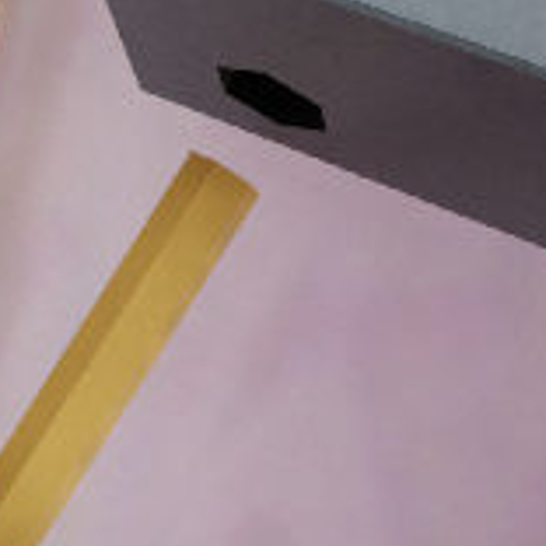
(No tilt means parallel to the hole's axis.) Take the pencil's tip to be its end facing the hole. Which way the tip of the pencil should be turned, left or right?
It should be turned to the left.
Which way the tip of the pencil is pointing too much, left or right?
It points too much to the right.
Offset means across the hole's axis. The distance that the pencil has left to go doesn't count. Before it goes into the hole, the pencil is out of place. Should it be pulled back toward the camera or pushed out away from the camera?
Pulled back
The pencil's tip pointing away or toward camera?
toward
